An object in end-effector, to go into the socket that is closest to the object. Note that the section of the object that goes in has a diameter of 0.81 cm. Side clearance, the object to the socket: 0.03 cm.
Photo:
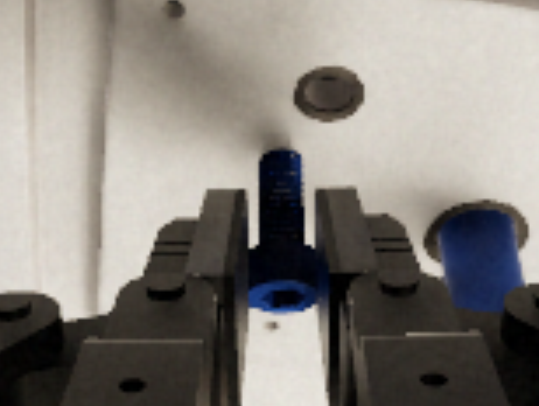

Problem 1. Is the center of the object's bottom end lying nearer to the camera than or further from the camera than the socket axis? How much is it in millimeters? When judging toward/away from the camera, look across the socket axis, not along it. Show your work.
Leading end at (280, 159), socket at (329, 94)
Gap along the axis ≈ 3.3 mm
Pushed straight in, it lands at (280, 147)
Its miss has a component of 52.8 px further from the camera
Scale that way ≈ 4.16 px/mm
Offset = 52.8 / 4.16 = 12.7 mm
=> 12.7 mm further
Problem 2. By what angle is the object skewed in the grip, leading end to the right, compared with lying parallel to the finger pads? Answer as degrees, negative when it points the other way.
0
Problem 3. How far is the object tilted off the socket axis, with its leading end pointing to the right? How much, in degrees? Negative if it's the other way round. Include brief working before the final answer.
Leading end at (280, 159)
20 mm back along its center line: (282, 254)
If it were straight, that would be at (277, 241)
The difference has a component of 4.1 px to the right
At about 5.9 px/mm, that's 4.1 / 5.9 = 0.7 mm
Its back end leans asin(0.7 / 20) = 2° that way, so its leading end points to the left
=> -2
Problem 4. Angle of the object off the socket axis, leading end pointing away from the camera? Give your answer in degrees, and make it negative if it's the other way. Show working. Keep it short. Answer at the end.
Leading end at (280, 159)
20 mm back along its center line: (282, 254)
If it were straight, that would be at (277, 241)
The difference has a component of 15.5 px further from the camera
At about 3.88 px/mm, that's 15.5 / 3.88 = 4.0 mm
Its back end leans asin(4.0 / 20) = 12° that way, so its leading end points nearer to the camera
=> -12
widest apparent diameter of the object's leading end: 45 px
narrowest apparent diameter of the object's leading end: 25 px
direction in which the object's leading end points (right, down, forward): [-0.02, -0.78, 0.63]
